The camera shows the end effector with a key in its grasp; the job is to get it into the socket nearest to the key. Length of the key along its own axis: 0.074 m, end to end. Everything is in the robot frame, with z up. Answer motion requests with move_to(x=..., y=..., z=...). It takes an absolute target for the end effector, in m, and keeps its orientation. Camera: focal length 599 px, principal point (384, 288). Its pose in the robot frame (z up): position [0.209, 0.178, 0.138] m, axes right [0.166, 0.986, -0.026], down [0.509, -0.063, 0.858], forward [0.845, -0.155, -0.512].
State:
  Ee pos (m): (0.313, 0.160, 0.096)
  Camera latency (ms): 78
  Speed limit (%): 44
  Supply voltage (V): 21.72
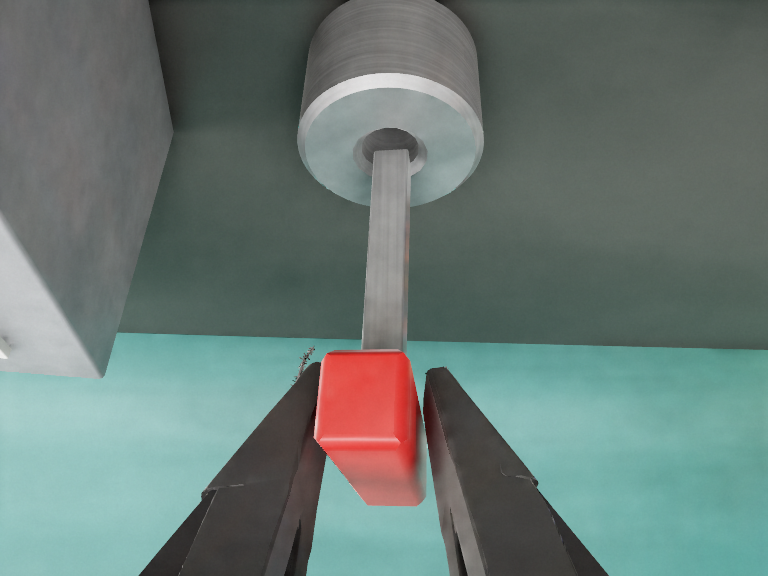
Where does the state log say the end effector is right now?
(0.313, 0.160, 0.096)
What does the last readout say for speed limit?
44%
